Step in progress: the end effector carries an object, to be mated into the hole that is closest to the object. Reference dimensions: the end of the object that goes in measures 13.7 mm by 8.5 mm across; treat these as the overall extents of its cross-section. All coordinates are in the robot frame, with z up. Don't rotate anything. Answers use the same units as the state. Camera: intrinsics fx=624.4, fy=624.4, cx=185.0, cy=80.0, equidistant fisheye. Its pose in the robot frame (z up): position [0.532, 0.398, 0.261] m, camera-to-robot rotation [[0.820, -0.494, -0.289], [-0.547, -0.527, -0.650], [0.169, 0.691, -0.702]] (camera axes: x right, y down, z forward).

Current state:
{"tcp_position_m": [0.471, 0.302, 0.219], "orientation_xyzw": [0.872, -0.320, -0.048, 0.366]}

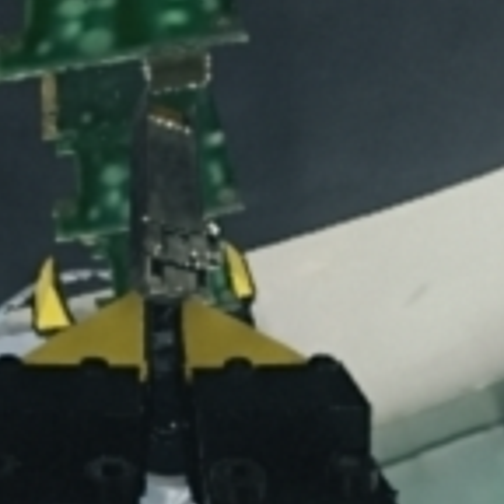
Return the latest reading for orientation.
[0.872, -0.320, -0.048, 0.366]

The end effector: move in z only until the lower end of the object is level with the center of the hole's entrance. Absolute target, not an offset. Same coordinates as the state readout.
[0.471, 0.302, 0.214]
